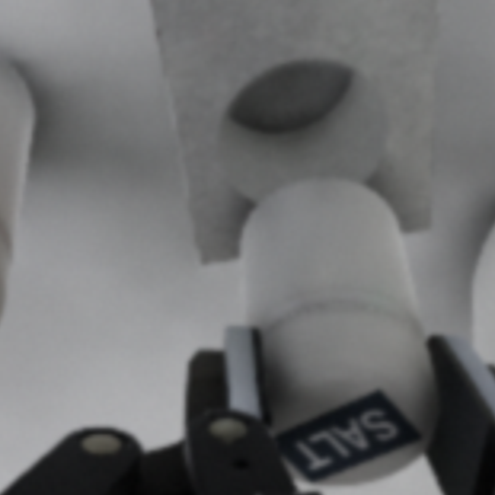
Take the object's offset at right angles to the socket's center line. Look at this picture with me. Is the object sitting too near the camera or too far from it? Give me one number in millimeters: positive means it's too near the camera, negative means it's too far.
-23.3 mm
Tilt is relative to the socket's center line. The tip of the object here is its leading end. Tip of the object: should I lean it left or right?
Left.
